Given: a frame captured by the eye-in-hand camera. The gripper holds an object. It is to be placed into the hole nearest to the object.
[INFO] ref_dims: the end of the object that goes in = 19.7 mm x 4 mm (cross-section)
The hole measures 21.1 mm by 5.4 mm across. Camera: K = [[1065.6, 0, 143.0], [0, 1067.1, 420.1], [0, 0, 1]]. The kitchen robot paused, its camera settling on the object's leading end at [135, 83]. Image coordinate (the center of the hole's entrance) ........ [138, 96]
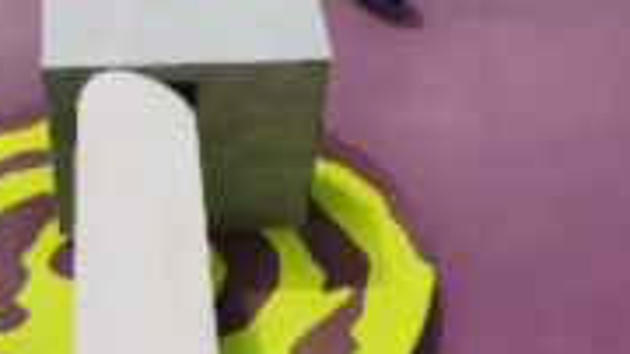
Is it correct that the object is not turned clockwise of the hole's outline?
No
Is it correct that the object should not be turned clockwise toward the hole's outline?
Yes
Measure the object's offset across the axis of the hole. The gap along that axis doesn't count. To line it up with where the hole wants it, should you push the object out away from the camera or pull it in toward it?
Push out
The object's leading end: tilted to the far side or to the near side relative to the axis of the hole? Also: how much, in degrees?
far side, 1 degree
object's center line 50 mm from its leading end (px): [144, 296]
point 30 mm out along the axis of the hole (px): [144, 215]
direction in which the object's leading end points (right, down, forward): [-0.03, -0.79, 0.61]
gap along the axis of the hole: 1.0 mm
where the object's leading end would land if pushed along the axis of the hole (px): [135, 79]
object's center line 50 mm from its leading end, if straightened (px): [146, 299]
